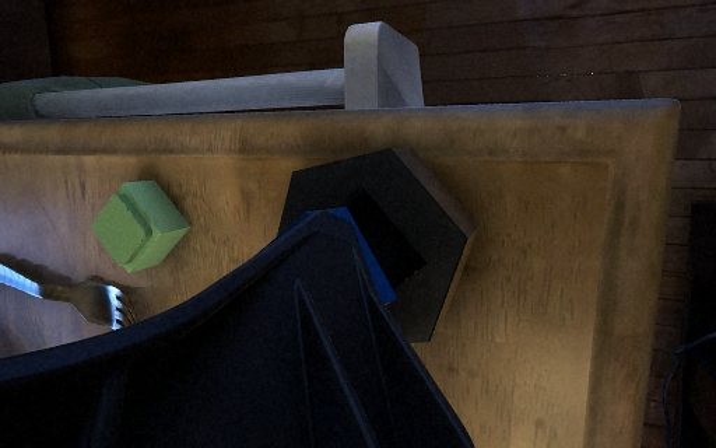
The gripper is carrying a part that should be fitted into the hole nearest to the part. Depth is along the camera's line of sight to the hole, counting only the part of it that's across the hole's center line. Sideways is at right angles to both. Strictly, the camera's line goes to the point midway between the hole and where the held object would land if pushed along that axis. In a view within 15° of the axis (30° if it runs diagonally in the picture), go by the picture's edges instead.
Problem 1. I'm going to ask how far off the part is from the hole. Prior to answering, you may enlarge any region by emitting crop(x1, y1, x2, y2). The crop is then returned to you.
crop(200, 50, 510, 360)
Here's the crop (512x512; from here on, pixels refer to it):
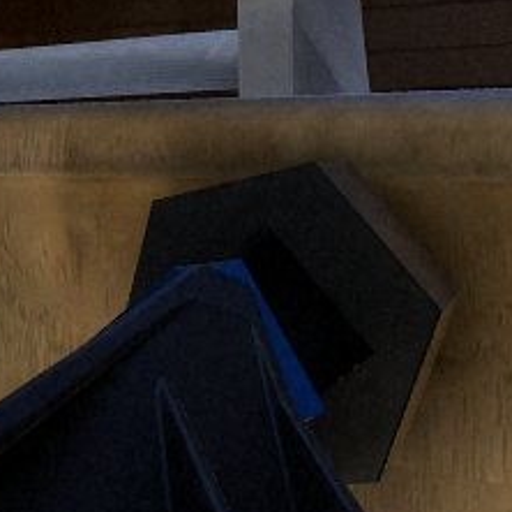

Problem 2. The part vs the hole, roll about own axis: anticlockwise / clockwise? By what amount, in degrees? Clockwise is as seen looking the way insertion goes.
7° clockwise

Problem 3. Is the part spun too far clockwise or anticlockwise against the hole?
clockwise

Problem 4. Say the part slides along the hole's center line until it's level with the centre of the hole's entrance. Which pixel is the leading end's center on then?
[266, 347]

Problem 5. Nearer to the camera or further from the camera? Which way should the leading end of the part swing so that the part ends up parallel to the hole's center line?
Further

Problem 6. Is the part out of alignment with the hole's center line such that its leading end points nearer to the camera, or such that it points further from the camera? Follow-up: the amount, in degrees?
8° nearer

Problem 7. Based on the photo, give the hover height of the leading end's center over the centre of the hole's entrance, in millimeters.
21

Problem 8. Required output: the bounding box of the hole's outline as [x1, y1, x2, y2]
[159, 220, 374, 447]

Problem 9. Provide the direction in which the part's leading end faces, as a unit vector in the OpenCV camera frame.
[0.56, -0.10, 0.82]

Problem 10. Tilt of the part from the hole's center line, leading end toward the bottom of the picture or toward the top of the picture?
Down

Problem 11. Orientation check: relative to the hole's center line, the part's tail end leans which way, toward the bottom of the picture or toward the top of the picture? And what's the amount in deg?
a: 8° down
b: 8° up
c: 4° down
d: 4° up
b

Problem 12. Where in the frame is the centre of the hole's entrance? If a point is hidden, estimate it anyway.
[260, 337]

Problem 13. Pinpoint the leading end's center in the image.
[225, 371]

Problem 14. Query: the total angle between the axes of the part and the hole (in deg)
11
